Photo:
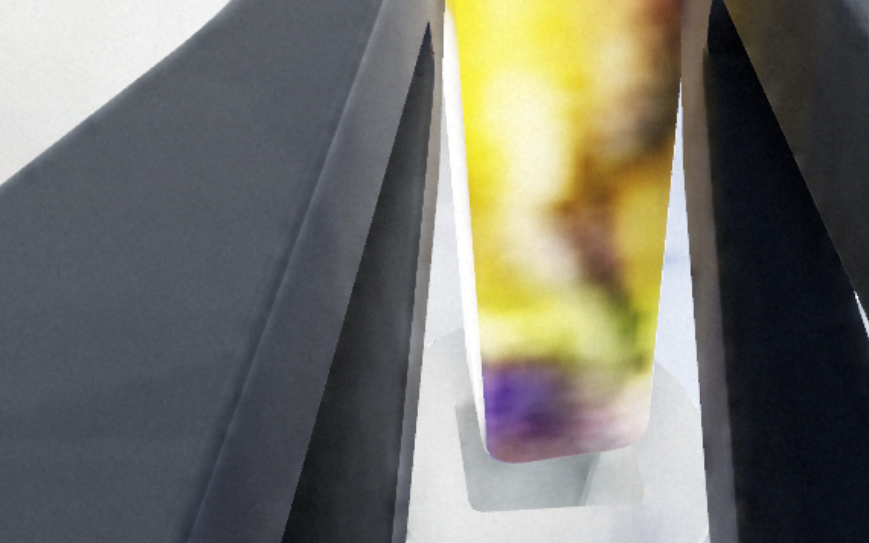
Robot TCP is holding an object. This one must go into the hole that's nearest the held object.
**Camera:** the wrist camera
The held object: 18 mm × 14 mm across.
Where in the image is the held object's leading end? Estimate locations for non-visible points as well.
(555, 409)
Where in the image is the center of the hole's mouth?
(546, 446)
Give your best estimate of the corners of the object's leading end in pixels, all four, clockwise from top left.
(475, 370), (611, 351), (641, 451), (494, 472)
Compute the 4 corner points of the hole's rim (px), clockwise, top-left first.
(452, 393), (616, 385), (647, 502), (470, 513)
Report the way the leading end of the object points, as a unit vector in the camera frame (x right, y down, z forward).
[0.09, 0.71, 0.70]
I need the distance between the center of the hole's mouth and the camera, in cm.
13.6 cm
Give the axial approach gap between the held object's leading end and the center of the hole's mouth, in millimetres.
4.2 mm
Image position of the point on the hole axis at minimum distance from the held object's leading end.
(552, 425)
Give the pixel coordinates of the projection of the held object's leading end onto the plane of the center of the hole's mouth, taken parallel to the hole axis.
(549, 430)
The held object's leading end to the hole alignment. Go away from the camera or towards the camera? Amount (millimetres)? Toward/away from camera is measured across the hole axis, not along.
Towards, 2.2 mm
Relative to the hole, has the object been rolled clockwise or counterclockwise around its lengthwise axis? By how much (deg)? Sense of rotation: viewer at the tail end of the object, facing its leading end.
Counterclockwise, 1 deg
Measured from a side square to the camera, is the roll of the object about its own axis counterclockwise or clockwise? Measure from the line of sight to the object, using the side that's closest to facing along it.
Counterclockwise
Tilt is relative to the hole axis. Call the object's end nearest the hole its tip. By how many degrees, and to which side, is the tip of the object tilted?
8° to the right
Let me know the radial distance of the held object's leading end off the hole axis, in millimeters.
2.2 mm
